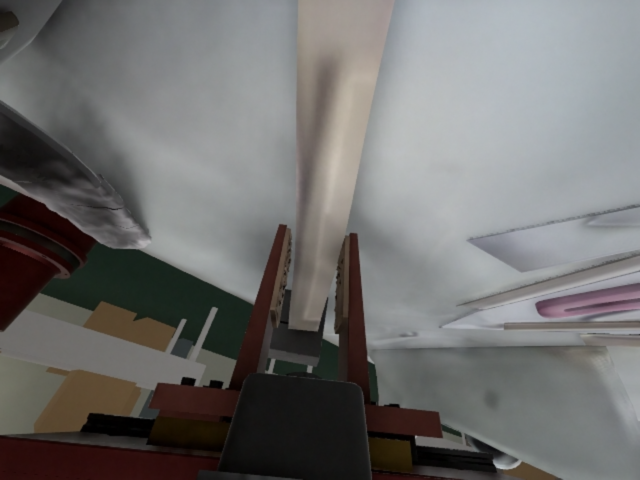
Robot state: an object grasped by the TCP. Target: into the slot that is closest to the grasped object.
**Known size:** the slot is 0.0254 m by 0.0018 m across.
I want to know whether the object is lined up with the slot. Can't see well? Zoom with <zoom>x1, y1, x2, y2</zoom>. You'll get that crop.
<zoom>240, 270, 340, 370</zoom>
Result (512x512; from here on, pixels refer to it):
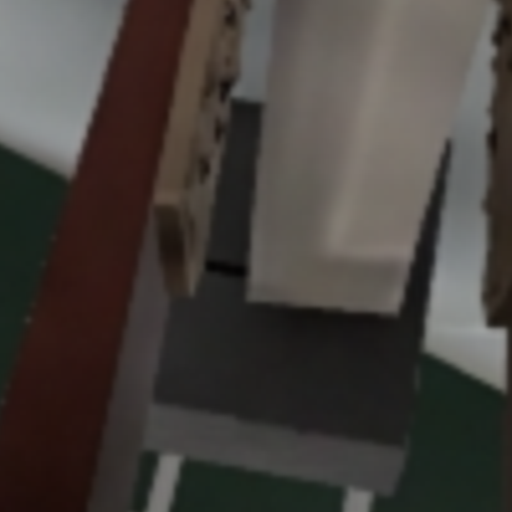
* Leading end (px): (323, 305)
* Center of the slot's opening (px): (277, 278)
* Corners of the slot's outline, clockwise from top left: (203, 259), (353, 286), (351, 297), (201, 270)
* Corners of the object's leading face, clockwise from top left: (249, 293), (398, 309), (397, 317), (247, 300)
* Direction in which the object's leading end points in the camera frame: [-0.10, 0.62, 0.77]
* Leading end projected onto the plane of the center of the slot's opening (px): (323, 305)
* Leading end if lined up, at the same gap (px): (277, 277)

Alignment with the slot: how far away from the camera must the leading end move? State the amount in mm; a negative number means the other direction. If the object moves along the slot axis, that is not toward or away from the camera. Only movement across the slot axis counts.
4.3

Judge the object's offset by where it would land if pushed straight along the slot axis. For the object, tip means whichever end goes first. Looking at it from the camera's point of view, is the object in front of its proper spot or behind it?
front

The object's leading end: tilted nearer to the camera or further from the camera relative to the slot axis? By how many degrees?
Nearer, 2 degrees

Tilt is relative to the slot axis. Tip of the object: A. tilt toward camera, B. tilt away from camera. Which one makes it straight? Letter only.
B
